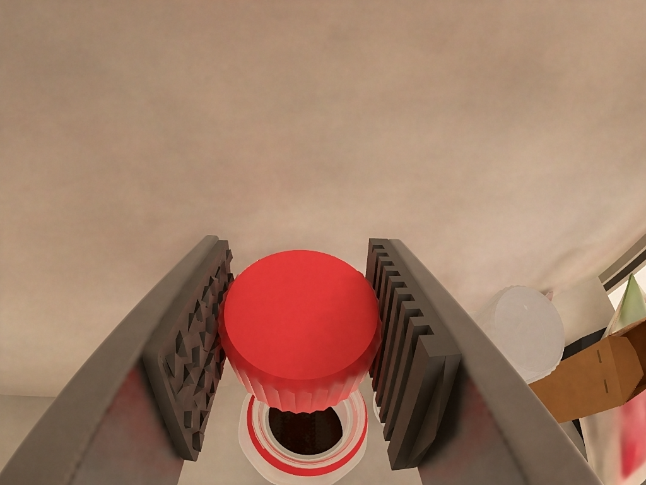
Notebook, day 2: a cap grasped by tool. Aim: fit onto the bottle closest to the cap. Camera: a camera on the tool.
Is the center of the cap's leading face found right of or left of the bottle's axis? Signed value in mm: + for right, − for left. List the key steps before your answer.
Leading end at (300, 347), bottle at (309, 413)
Gap along the axis ≈ 6.9 mm
Pushed straight on, it lands at (300, 355)
Its miss has a component of 10.0 px left
Scale that way ≈ 4.4 px/mm
Offset = 10.0 / 4.4 = 2.3 mm
=> -2.3

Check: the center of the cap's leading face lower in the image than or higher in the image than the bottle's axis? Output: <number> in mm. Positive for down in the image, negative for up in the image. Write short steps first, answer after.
Leading end at (300, 347), bottle at (309, 413)
Gap along the axis ≈ 6.9 mm
Pushed straight on, it lands at (300, 355)
Its miss has a component of 57.9 px up in the image
Scale that way ≈ 4.2 px/mm
Offset = 57.9 / 4.2 = 13.8 mm
=> -13.8

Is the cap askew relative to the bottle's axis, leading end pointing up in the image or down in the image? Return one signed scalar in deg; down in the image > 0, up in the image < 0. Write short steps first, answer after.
Leading end at (300, 347)
10 mm back along its center line: (300, 324)
If it were straight, that would be at (301, 332)
The difference has a component of 7.9 px up in the image
At about 4.94 px/mm, that's 7.9 / 4.94 = 1.6 mm
Its tail end leans asin(1.6 / 10) = 9° that way, so its leading end points down in the image
=> 9

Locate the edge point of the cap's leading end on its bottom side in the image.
(299, 415)

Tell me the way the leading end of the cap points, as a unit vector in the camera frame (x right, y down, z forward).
[-0.06, 0.70, 0.71]

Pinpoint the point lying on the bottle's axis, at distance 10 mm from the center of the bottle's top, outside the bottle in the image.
(311, 409)
